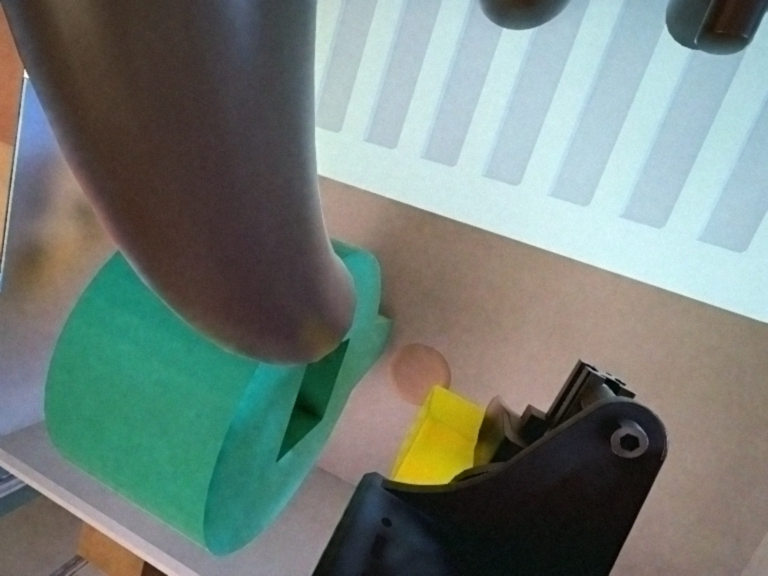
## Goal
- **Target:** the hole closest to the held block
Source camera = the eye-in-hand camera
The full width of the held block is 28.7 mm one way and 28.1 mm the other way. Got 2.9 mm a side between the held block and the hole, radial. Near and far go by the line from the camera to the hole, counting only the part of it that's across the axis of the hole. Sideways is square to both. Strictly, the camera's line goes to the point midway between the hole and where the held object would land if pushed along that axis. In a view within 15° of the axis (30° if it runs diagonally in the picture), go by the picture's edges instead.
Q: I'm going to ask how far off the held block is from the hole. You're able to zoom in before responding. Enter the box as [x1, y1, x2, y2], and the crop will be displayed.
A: [150, 226, 500, 576]
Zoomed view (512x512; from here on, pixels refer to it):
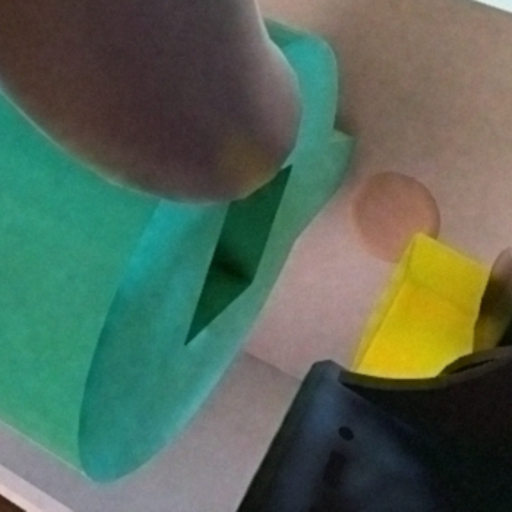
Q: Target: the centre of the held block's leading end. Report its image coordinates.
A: [382, 304]
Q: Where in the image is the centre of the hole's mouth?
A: [243, 246]
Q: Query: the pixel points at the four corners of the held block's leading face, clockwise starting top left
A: [416, 229], [404, 276], [341, 393], [364, 326]
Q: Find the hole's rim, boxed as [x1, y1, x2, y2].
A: [182, 162, 293, 348]
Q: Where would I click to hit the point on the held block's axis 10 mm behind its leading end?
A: [423, 327]
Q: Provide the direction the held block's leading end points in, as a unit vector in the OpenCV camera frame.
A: [-0.88, -0.45, 0.13]
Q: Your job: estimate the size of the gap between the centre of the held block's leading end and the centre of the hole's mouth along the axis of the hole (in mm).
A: 33.5 mm
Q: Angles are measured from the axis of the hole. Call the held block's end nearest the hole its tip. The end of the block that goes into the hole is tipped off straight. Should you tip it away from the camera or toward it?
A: away
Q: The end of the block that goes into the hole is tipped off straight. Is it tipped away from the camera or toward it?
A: toward
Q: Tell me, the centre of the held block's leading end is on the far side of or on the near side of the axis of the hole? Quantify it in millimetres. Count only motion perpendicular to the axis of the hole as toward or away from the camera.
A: Far side, 3.4 mm
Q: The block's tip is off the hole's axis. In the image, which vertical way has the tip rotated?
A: Up
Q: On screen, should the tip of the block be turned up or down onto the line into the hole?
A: down
